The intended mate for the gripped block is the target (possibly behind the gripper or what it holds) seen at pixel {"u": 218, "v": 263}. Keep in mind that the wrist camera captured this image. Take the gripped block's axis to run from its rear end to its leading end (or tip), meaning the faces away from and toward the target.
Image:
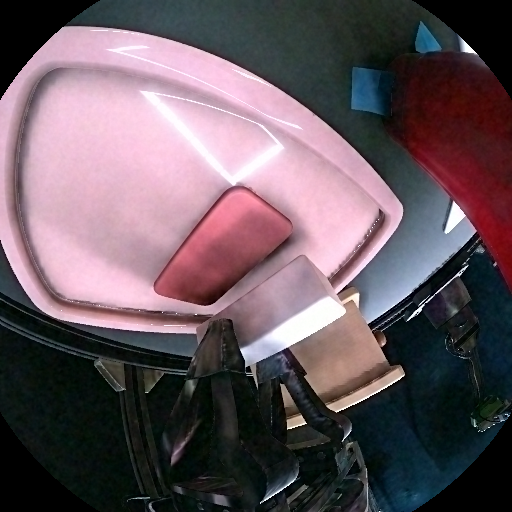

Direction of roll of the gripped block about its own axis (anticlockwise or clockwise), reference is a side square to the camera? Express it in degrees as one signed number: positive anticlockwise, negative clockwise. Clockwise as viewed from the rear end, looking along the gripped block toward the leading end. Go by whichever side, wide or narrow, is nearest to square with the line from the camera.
28
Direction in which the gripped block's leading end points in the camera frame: [-0.28, -0.70, 0.66]
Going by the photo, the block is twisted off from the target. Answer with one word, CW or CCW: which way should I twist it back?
CCW
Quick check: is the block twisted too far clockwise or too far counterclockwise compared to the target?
clockwise
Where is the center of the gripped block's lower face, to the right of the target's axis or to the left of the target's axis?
Right
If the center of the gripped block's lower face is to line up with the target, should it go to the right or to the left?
Left
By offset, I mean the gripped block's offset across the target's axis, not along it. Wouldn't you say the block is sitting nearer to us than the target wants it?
No
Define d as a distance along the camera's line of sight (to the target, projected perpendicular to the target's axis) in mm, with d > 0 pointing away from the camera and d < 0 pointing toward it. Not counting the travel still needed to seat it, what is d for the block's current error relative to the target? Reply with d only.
20.1
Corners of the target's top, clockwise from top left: (237, 181), (299, 228), (210, 308), (149, 293)
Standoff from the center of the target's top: 17.1 mm
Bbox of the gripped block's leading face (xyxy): [194, 250, 324, 334]
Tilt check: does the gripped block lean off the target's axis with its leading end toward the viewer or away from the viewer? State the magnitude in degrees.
Away, 1 degree
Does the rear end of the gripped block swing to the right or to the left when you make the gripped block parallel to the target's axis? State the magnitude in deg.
Right, 1 degree
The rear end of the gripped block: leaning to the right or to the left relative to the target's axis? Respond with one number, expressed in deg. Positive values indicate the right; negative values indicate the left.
-1
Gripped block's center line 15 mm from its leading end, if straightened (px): (267, 327)
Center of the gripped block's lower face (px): (258, 302)
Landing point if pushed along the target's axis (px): (249, 277)
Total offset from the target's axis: 24.2 mm
